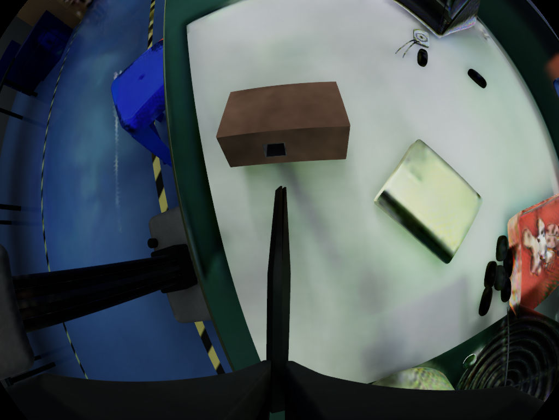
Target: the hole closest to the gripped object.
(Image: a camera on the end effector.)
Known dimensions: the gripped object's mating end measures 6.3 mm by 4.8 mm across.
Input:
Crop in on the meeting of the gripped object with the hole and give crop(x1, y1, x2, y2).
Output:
crop(180, 90, 330, 240)
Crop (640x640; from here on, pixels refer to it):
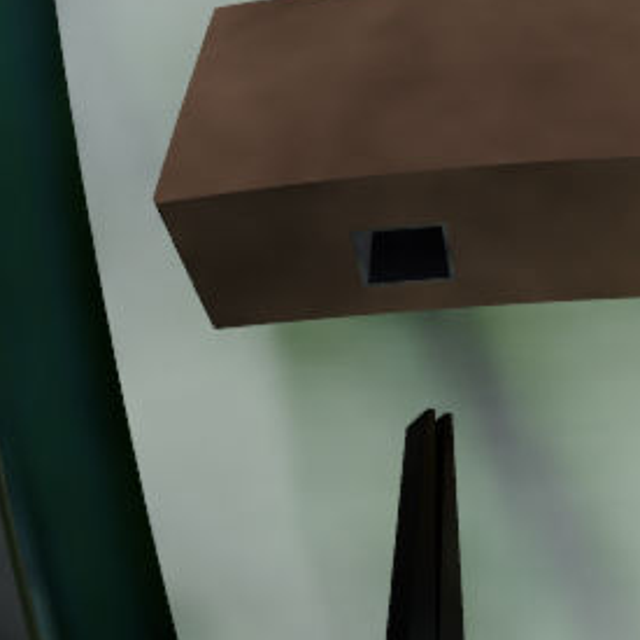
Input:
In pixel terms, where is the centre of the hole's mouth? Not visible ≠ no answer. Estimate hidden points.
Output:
(403, 255)
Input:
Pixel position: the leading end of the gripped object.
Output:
(428, 420)
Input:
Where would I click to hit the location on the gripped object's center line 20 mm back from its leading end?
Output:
(425, 605)
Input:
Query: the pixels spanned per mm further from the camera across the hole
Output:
5.6
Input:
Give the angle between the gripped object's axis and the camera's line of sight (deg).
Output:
61°
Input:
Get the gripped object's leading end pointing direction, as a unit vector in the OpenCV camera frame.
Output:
[0.02, -0.91, 0.41]
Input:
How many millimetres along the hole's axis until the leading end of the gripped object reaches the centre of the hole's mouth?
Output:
27 mm
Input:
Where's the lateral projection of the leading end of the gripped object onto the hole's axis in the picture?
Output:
(395, 440)
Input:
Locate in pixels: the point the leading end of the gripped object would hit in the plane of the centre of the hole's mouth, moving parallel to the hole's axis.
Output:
(432, 234)
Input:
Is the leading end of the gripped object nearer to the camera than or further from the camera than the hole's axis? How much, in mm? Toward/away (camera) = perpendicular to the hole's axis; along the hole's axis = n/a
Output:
nearer, 4 mm
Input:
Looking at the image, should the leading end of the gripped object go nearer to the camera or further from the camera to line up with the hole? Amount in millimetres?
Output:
further, 4 mm
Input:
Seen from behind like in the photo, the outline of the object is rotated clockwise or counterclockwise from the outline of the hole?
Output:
clockwise
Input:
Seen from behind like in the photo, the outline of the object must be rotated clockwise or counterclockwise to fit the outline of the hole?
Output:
counterclockwise
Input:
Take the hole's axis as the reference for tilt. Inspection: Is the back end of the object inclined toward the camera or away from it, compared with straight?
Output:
The back end is inclined 5° away from the camera.
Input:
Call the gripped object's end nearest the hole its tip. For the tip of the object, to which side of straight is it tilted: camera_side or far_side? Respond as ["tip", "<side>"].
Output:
["tip", "camera_side"]
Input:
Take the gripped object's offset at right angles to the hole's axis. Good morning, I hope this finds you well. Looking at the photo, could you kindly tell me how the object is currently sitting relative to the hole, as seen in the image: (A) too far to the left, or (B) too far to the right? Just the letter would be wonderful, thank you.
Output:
B
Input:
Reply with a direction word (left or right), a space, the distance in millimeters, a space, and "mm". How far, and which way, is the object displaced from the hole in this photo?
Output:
right 3 mm
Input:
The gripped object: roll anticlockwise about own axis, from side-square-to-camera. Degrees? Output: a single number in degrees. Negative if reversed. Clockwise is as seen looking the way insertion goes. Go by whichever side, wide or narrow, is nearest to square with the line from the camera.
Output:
-29
